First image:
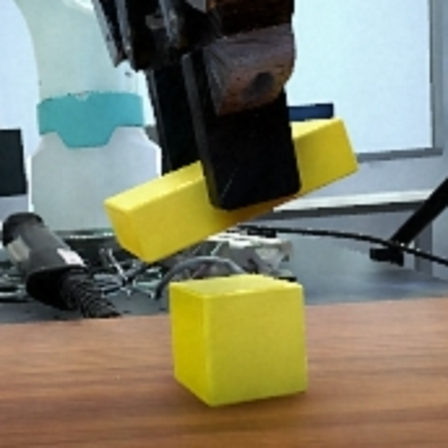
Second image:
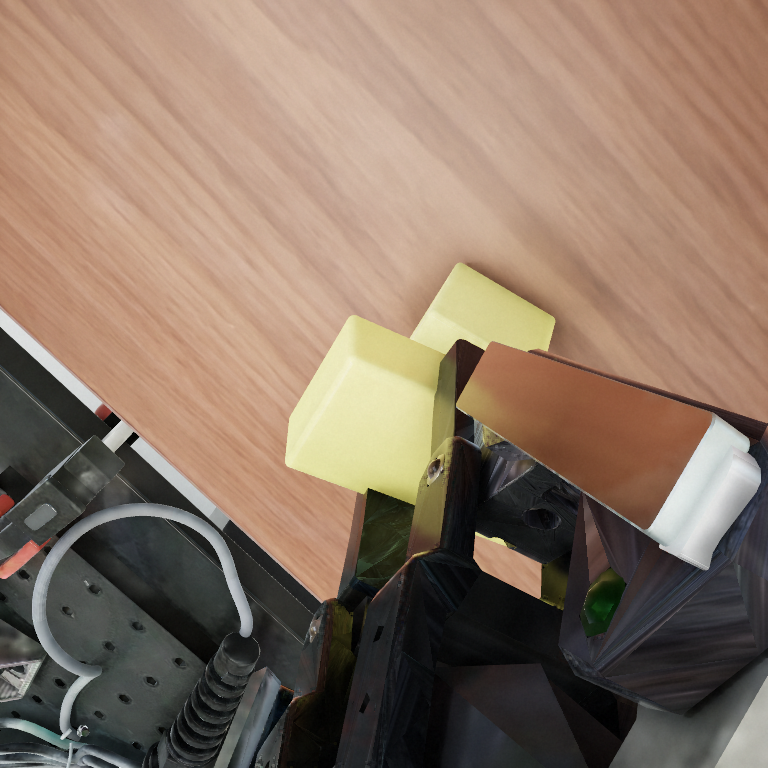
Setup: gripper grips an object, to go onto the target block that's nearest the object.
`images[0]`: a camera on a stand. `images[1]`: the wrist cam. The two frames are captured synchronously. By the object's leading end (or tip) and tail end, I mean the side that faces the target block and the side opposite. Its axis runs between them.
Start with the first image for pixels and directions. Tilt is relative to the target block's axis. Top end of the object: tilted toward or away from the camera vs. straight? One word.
toward

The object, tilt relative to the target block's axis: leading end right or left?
right

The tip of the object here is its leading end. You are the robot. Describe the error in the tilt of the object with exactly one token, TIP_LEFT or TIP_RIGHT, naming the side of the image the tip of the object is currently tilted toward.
TIP_RIGHT

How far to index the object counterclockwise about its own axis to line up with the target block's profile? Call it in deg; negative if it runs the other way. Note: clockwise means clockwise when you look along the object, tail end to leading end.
2

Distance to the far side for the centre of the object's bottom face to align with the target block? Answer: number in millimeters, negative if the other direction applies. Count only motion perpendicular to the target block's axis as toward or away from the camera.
5

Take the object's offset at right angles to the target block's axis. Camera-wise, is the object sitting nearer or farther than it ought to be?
nearer
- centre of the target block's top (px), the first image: [231, 282]
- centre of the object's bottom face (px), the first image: [234, 211]
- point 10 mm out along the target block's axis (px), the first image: [229, 247]
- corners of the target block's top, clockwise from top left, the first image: [166, 282], [256, 272], [306, 283], [201, 295]
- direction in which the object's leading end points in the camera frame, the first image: [0.36, 0.90, 0.24]
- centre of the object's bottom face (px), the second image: [448, 420]
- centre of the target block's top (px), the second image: [455, 387]
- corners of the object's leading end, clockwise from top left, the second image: [350, 310], [605, 422], [529, 511], [287, 418]
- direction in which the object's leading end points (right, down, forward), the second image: [-0.04, -0.58, 0.81]
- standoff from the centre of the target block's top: 20 mm
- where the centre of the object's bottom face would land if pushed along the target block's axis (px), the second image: [467, 373]
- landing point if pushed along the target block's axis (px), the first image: [238, 285]

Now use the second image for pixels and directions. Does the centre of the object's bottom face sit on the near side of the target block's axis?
yes

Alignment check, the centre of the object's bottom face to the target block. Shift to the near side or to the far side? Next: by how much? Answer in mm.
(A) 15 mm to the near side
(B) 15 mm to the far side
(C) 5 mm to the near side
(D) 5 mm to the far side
D
